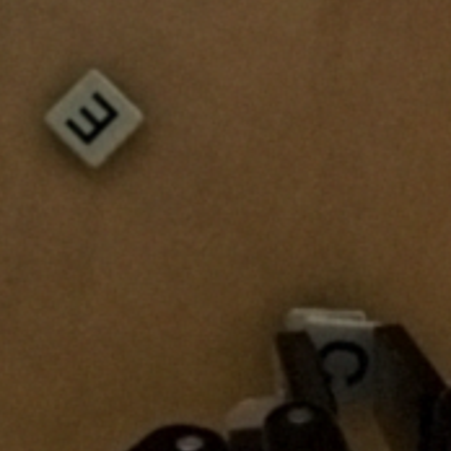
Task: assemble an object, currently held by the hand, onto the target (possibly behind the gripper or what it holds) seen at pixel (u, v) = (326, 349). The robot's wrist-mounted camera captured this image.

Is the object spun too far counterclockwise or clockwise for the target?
Clockwise

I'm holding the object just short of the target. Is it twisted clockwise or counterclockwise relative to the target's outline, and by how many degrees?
Clockwise, 4.7 degrees.

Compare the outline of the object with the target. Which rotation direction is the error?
Clockwise

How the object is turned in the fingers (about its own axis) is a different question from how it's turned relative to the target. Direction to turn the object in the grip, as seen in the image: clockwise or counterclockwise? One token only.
counterclockwise

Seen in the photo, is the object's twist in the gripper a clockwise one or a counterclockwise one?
It's a clockwise twist.

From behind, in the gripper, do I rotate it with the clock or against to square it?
against
